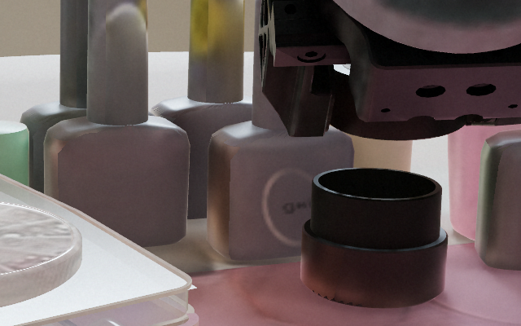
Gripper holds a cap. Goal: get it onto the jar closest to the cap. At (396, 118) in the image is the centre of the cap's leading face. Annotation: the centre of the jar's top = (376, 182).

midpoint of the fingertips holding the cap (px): (393, 127)
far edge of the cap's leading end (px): (396, 98)
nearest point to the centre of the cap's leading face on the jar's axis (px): (379, 134)
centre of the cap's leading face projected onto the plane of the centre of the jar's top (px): (393, 164)
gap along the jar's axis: 12.3 mm
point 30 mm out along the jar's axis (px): (383, 64)
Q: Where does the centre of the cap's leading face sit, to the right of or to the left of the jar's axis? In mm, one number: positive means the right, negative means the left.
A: +4.0
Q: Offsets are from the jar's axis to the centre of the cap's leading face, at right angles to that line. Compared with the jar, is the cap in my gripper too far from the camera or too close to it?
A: It's too far from the camera.
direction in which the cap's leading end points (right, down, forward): [0.02, 0.94, 0.34]
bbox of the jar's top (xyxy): [311, 166, 441, 200]
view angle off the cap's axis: 72 degrees
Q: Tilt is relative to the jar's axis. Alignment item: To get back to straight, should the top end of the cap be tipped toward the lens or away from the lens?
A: The top end should be tipped 6° away from the lens.
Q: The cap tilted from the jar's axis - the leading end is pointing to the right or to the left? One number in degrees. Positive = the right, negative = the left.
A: +3
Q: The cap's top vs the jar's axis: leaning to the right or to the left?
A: left
